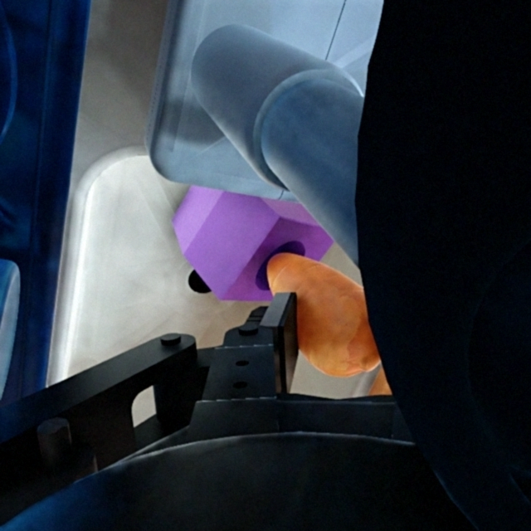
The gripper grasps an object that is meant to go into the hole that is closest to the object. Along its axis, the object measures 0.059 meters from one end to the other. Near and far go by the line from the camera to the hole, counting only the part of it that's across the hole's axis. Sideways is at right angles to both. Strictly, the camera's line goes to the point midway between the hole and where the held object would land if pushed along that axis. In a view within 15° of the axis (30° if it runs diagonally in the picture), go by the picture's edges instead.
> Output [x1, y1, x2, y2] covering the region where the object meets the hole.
[200, 150, 450, 400]
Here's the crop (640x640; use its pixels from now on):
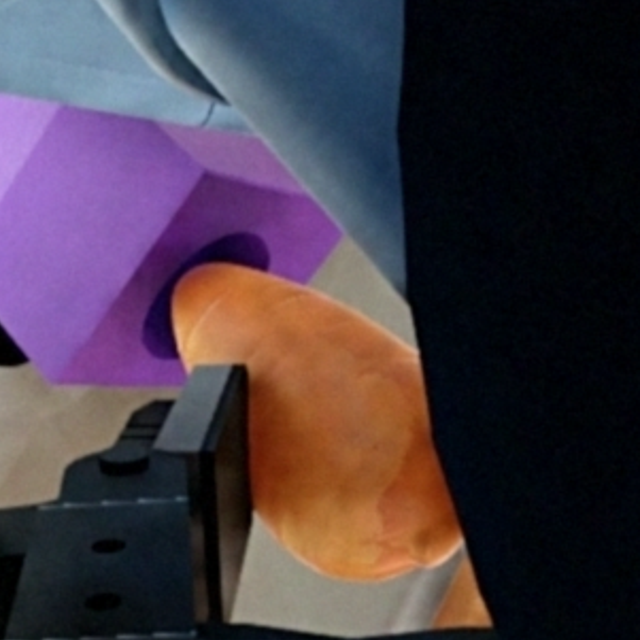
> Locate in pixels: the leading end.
[193, 277]
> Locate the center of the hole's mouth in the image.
[208, 297]
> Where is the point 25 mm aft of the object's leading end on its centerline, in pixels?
[288, 379]
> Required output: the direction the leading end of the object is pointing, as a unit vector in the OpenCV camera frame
[-0.53, -0.59, 0.61]
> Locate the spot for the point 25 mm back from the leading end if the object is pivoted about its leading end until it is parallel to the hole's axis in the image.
[296, 387]
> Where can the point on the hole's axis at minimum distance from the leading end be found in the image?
[214, 304]
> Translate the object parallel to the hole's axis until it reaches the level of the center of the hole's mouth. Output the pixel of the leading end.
[186, 270]
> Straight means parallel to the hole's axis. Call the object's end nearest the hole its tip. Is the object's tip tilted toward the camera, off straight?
No.
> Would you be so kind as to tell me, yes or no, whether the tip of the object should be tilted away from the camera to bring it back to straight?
No
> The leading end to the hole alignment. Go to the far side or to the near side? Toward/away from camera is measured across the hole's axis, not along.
far side
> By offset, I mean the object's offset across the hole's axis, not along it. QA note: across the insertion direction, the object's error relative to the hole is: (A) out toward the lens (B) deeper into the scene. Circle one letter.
A
